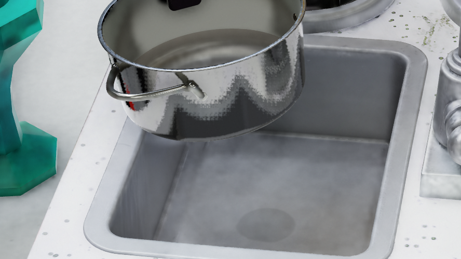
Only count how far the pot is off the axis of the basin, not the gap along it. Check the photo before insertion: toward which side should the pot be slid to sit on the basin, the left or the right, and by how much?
The right, 30.8 mm
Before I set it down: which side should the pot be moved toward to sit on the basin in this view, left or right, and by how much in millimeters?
Right, 30.8 millimeters
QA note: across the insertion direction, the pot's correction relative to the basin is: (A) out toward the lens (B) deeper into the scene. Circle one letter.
A
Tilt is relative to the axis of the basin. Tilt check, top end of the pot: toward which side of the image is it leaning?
Left
